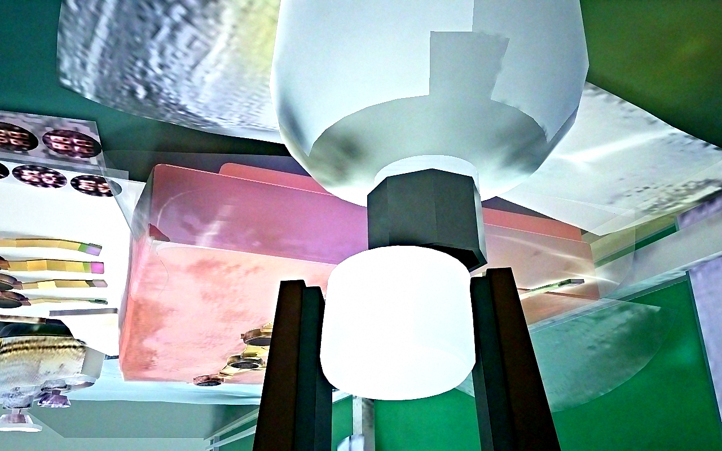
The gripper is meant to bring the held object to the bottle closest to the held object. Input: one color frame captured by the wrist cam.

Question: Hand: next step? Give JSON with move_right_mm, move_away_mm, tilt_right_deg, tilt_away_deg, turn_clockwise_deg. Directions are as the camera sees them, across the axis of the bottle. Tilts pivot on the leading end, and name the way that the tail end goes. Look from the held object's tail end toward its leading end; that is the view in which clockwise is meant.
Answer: {"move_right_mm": 6.2, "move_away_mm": -0.5, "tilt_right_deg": 0, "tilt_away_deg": 14, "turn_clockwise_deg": 0}
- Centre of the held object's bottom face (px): (398, 285)
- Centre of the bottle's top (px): (429, 263)
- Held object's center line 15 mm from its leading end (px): (401, 357)
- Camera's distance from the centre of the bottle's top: 11.9 cm
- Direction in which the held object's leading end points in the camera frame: [0.00, -0.81, 0.59]
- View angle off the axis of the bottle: 71°
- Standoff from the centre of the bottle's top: 4.1 mm
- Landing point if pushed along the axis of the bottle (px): (398, 265)
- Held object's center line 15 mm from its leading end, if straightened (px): (402, 362)
